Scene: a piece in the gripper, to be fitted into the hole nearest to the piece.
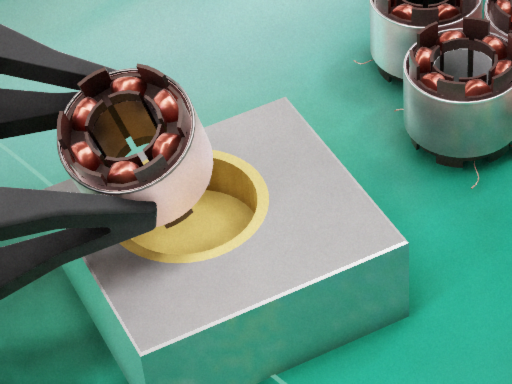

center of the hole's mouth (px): (186, 203)
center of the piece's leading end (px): (152, 177)
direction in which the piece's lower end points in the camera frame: [0.19, 0.43, 0.88]
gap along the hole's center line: 14 mm
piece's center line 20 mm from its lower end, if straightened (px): (144, 132)
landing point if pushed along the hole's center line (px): (157, 208)
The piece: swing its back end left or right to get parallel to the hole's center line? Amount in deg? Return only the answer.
9.7° right
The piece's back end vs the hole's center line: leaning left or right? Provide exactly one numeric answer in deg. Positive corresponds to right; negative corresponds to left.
-9.7
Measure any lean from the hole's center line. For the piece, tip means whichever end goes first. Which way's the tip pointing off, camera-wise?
Away from the camera.
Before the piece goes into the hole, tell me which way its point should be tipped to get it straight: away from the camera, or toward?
Toward
